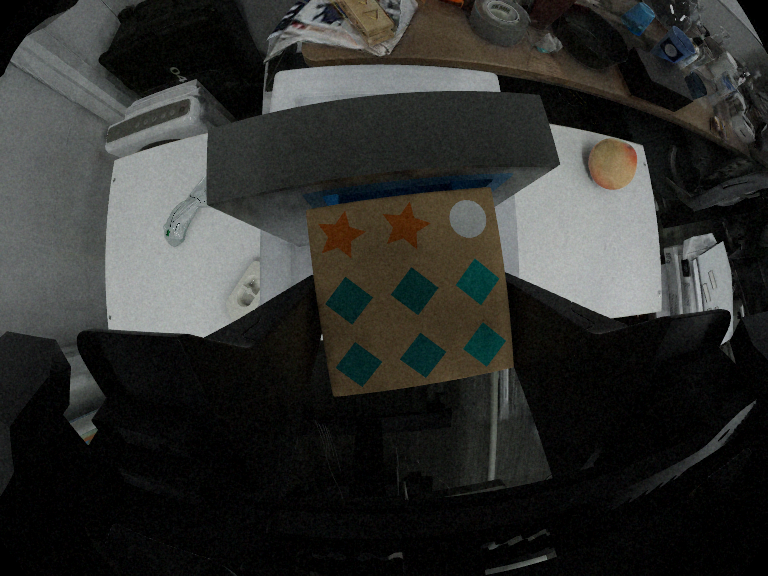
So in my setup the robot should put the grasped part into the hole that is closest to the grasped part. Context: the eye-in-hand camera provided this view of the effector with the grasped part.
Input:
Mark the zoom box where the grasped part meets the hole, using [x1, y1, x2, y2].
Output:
[200, 120, 560, 480]
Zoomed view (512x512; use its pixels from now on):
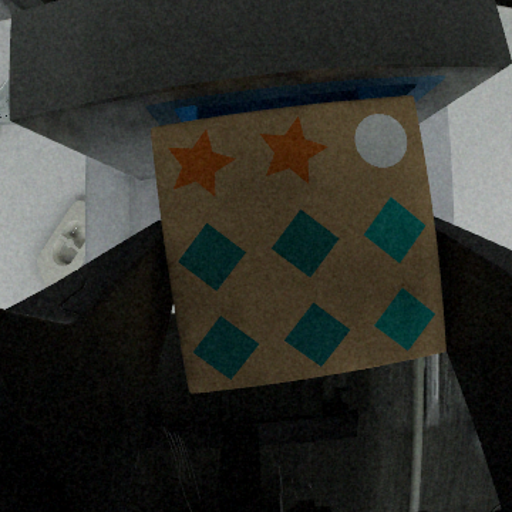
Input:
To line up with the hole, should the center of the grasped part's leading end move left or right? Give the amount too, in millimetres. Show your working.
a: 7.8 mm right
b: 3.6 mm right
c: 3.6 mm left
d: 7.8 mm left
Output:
Leading end at (278, 133), hole at (289, 122)
Gap along the axis ≈ 5.2 mm
Pushed straight in, it lands at (275, 115)
Its miss has a component of 12.8 px left
Scale that way ≈ 3.51 px/mm
Offset = 12.8 / 3.51 = 3.6 mm
=> b
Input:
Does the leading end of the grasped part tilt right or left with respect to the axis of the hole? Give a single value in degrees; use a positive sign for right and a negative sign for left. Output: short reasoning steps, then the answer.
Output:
Leading end at (278, 133)
50 mm back along its center line: (303, 316)
If it were straight, that would be at (302, 316)
The difference has a component of 0.8 px right
At about 3.69 px/mm, that's 0.8 / 3.69 = 0.2 mm
Its rear end leans asin(0.2 / 50) = 0° that way
=> 0
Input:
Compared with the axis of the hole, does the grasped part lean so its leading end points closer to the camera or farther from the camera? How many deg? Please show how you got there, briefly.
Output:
If it were straight, the grasped part would be seen about 78° from end-on
It's seen about 78° from end-on
Its rear end leans 78 - 78 = 0°
=> 0°
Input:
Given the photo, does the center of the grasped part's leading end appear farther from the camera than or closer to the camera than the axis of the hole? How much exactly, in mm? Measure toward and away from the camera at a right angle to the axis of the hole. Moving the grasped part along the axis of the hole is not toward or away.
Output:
closer, 11.6 mm
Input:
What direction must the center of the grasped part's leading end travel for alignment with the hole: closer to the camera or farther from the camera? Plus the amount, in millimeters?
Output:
farther, 11.6 mm
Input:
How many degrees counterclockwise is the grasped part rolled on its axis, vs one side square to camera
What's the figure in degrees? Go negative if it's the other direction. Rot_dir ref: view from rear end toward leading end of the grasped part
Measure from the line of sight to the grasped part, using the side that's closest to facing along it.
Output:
-5
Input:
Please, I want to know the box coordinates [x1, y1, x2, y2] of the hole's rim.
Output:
[172, 83, 420, 153]
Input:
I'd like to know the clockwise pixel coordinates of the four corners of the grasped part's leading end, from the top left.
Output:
(148, 123), (415, 92), (357, 142), (188, 164)
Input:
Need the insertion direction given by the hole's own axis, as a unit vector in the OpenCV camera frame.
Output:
[-0.13, -0.99, -0.02]
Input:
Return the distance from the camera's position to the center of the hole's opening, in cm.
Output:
13.5 cm
